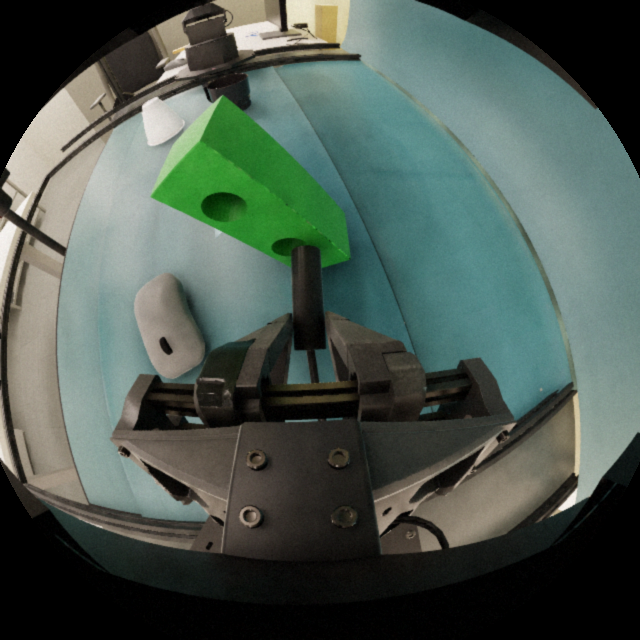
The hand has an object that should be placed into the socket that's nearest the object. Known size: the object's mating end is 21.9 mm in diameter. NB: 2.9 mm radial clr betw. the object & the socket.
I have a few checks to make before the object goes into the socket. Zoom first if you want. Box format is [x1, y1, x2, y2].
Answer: [230, 200, 390, 360]
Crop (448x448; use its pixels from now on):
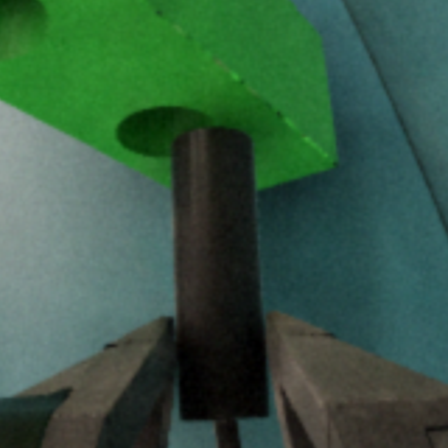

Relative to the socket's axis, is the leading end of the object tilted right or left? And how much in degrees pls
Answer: 0 degrees

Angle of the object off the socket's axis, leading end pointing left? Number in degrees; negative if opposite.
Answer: 0

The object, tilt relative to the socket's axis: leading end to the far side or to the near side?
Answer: near side

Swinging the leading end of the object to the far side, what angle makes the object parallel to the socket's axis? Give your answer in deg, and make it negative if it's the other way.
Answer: 5

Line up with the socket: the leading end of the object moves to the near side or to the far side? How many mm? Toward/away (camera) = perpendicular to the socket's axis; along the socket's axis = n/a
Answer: far side, 1 mm

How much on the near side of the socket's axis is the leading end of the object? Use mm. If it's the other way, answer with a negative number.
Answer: 1
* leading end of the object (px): (211, 142)
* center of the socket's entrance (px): (167, 133)
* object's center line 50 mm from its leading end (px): (220, 330)
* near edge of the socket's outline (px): (165, 106)
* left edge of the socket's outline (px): (115, 136)
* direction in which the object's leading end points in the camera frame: [-0.06, -0.99, 0.13]
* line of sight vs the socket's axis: 60 degrees
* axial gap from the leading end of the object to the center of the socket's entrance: 4 mm
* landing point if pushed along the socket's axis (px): (211, 130)
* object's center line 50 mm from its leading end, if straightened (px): (220, 327)
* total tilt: 5 degrees
